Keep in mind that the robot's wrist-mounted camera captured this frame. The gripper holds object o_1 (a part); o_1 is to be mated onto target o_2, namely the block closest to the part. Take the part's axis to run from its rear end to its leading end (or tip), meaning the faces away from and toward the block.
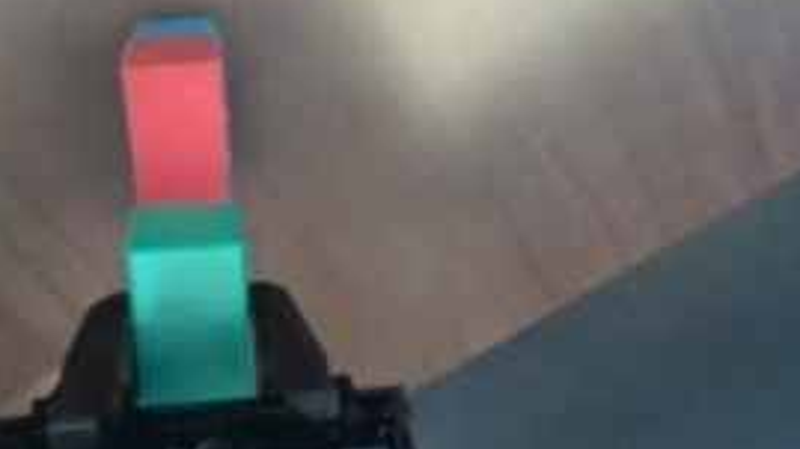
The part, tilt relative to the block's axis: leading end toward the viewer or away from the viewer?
away
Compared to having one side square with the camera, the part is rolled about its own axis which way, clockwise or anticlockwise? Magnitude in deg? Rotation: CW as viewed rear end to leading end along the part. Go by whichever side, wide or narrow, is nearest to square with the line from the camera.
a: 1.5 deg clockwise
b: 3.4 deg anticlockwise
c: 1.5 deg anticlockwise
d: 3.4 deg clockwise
b
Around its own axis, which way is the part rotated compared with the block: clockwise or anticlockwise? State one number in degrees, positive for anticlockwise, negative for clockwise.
-0.5
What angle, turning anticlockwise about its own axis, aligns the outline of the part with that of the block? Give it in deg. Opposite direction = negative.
0.5
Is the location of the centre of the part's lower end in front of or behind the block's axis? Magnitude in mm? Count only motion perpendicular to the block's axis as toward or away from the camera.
behind, 32 mm
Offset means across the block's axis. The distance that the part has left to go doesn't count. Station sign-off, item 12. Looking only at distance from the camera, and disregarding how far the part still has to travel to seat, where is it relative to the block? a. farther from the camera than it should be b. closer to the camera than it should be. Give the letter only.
a
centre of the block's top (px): [179, 158]
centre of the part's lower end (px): [192, 295]
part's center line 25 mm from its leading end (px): [193, 342]
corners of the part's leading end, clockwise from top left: [132, 204], [238, 197], [246, 376], [151, 384]
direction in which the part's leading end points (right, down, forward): [-0.08, -0.38, 0.92]
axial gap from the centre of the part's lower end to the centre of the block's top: 25 mm
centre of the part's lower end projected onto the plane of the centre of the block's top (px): [191, 250]
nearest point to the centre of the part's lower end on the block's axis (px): [179, 196]
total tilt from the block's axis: 4.7 deg
